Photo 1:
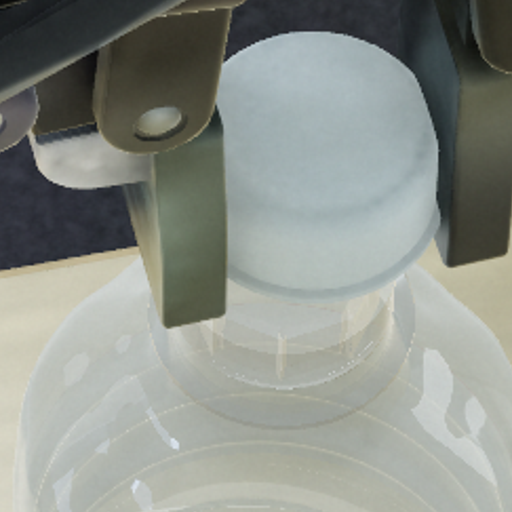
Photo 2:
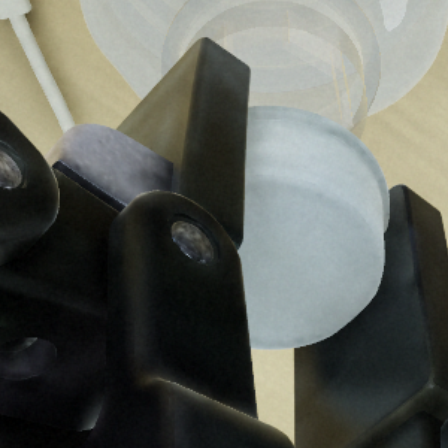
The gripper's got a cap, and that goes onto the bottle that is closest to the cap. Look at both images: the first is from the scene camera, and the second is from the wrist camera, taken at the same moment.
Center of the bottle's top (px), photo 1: (284, 257)
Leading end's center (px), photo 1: (311, 191)
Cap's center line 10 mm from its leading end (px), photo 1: (313, 140)
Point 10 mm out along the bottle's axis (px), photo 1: (287, 207)
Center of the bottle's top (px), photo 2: (271, 113)
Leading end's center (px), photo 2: (270, 205)
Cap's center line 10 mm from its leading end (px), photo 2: (268, 257)
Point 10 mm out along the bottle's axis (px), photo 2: (272, 155)
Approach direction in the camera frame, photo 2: [-0.03, -0.57, 0.82]
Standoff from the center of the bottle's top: 16.3 mm
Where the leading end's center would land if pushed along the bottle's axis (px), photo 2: (269, 133)
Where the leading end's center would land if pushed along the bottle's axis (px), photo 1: (306, 273)

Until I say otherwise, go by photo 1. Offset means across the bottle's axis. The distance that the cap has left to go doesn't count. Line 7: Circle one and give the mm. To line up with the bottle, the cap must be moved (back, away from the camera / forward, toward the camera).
Back, away from the camera, 1.9 mm

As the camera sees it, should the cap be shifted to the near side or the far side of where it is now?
the far side

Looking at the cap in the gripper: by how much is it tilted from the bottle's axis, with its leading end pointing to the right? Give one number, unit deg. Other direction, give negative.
0.5

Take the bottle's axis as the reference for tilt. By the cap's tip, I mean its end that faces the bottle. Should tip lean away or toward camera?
toward

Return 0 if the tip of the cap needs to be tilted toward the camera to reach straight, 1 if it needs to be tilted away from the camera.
0

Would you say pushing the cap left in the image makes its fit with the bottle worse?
No

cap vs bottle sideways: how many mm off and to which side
2.5 mm, right

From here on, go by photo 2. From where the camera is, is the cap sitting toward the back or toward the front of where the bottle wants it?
back

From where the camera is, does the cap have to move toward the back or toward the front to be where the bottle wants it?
front
